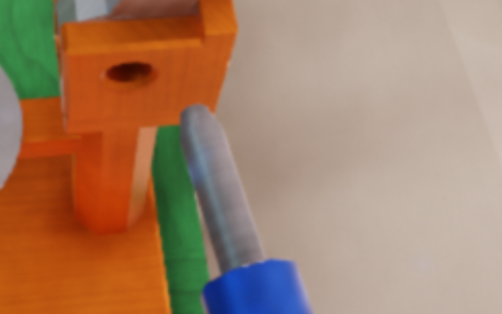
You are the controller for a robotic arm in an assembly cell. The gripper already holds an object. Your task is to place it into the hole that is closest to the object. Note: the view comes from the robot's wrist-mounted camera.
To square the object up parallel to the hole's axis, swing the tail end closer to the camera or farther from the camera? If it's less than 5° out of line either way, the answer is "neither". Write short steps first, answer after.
Leading end at [193, 109]
20 mm back along its center line: [236, 246]
If it were straight, that would be at [217, 252]
The difference has a component of 1.4 px closer to the camera
At about 2.13 px/mm, that's 1.4 / 2.13 = 0.7 mm
Its tail end leans asin(0.7 / 20) = 2° that way, so its leading end points farther from the camera
=> neither
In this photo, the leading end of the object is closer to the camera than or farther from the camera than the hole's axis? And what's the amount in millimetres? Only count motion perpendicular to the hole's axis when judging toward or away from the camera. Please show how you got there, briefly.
Leading end at [193, 109], hole at [129, 75]
Gap along the axis ≈ 7.7 mm
Pushed straight in, it lands at [184, 58]
Its miss has a component of 8.7 px closer to the camera
Scale that way ≈ 3.23 px/mm
Offset = 8.7 / 3.23 = 2.7 mm
=> 2.7 mm closer
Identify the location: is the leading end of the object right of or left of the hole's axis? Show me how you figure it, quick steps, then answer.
Leading end at [193, 109], hole at [129, 75]
Gap along the axis ≈ 7.7 mm
Pushed straight in, it lands at [184, 58]
Its miss has a component of 57.0 px right
Scale that way ≈ 7.29 px/mm
Offset = 57.0 / 7.29 = 7.8 mm
=> Right
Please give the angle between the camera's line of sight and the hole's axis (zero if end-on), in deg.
64
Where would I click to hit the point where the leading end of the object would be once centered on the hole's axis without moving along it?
[136, 126]
